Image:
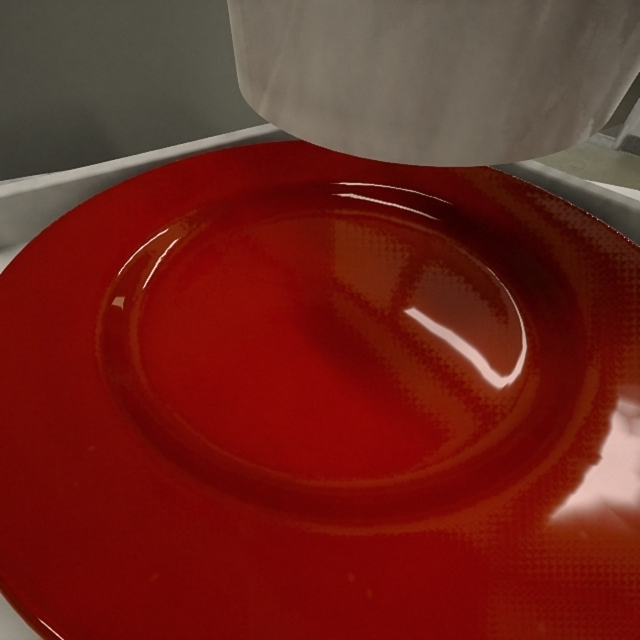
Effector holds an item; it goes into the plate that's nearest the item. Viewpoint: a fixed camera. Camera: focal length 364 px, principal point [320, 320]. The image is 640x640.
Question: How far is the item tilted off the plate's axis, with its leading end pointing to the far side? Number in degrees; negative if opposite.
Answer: 7
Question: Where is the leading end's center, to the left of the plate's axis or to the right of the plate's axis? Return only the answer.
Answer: right
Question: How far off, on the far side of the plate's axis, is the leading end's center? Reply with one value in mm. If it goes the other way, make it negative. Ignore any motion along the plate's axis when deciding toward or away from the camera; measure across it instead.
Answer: -23
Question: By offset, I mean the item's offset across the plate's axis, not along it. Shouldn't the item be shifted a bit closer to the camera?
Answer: No
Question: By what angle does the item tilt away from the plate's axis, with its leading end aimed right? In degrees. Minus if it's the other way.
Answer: 1
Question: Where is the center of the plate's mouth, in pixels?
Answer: [324, 254]
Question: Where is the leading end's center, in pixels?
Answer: [418, 68]
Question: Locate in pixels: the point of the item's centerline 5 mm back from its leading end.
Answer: [423, 42]
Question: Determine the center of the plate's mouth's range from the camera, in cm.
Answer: 15.2 cm
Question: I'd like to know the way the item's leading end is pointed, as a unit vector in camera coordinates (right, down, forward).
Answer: [0.01, 0.60, 0.80]
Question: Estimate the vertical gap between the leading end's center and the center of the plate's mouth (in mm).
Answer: 70 mm
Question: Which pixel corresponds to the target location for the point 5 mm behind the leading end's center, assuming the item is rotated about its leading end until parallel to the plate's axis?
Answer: [423, 41]
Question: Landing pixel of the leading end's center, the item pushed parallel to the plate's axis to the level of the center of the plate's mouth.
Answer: [374, 296]
